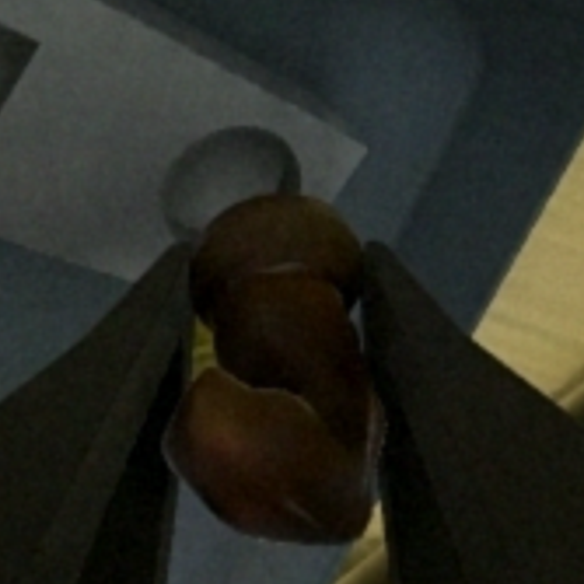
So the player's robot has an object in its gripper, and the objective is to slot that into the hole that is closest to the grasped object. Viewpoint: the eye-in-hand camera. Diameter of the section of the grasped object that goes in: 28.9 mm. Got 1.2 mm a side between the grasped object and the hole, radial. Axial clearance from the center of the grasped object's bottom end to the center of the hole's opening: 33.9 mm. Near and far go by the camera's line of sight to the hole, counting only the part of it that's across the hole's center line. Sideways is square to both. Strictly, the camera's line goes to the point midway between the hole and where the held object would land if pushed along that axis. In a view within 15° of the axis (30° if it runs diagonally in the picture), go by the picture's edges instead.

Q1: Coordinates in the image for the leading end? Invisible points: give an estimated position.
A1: (274,258)
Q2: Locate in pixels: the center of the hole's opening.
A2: (232,192)
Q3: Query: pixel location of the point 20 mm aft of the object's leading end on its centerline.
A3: (291,351)
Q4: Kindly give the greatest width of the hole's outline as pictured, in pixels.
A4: 149
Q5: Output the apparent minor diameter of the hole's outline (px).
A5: 120
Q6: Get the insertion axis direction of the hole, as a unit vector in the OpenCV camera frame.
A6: [-0.37, -0.41, 0.83]
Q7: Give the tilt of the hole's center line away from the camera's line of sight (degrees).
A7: 35
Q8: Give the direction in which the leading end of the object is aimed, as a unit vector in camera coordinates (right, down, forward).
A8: [-0.16, -0.50, 0.85]
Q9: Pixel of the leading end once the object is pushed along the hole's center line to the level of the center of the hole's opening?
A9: (219,163)
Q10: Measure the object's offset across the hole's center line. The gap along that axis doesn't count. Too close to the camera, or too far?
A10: Too close.
